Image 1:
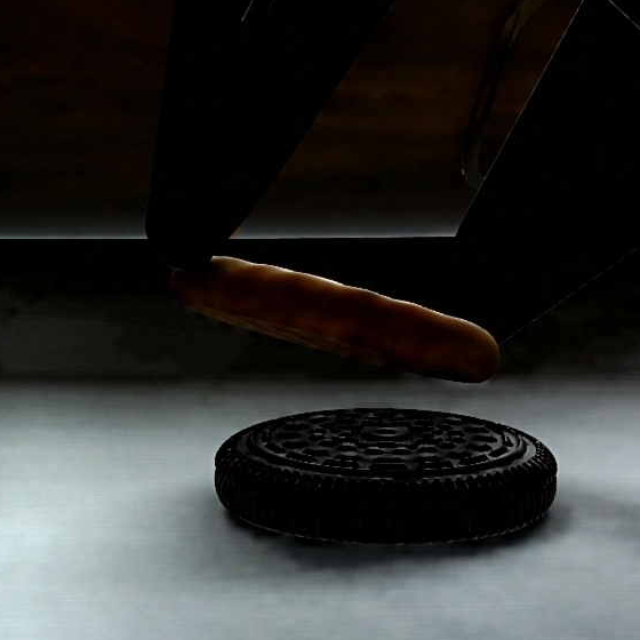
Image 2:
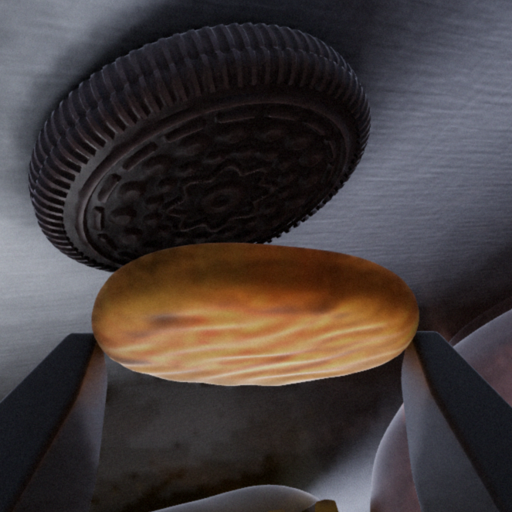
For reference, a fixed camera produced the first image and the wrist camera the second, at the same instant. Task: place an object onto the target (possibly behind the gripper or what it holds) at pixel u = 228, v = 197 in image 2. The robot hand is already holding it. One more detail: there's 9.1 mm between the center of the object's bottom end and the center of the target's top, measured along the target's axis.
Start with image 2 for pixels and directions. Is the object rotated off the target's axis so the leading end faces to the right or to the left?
right
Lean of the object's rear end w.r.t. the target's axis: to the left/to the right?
left
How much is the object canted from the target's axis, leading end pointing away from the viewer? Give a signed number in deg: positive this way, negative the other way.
-1
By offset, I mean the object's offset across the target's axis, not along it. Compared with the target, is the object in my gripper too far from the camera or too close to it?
It's too far from the camera.
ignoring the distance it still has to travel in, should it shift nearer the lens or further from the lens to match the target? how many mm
nearer the lens, 12.4 mm
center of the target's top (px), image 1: (382, 432)
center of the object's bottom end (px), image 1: (330, 345)
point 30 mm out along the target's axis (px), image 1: (385, 202)
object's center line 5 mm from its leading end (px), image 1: (339, 308)
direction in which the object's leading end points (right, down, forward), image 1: [-0.26, 0.97, -0.05]
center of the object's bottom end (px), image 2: (255, 300)
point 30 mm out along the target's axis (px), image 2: (318, 412)
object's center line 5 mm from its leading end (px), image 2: (255, 336)
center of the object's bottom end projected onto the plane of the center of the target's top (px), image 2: (232, 244)
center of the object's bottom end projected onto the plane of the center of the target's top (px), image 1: (329, 413)
